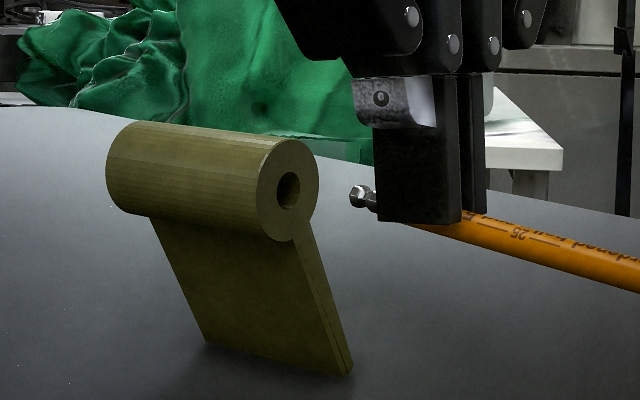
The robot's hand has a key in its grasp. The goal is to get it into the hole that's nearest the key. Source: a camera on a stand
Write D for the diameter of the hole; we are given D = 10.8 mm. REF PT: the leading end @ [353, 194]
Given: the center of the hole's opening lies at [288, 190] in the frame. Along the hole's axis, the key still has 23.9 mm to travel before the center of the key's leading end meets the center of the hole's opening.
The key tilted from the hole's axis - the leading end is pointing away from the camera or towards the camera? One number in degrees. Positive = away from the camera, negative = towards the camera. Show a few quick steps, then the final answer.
If it were straight, the key would be seen about 56° from end-on
It's seen about 57° from end-on
Its rear end leans 57 - 56 = 1° away from the camera, so its leading end points towards the camera
Answer: -1
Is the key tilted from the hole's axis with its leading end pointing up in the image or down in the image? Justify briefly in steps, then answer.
Leading end at [353, 194]
50 mm back along its center line: [522, 242]
If it were straight, that would be at [525, 220]
The difference has a component of 21.8 px down in the image
At about 4.17 px/mm, that's 21.8 / 4.17 = 5.2 mm
Its rear end leans asin(5.2 / 50) = 6° that way, so its leading end points up in the image
Answer: Up
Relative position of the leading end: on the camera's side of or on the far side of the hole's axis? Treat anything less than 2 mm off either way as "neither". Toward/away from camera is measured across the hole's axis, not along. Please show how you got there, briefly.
Leading end at [353, 194], hole at [288, 190]
Gap along the axis ≈ 23.9 mm
Pushed straight in, it lands at [283, 183]
Its miss has a component of 6.3 px towards the camera
Scale that way ≈ 2.18 px/mm
Offset = 6.3 / 2.18 = 2.9 mm
Answer: Camera's side
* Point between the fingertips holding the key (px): [433, 223]
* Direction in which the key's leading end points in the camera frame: [-0.79, -0.23, 0.57]
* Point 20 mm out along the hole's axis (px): [347, 199]
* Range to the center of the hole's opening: 31.5 cm
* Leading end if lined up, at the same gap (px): [358, 201]
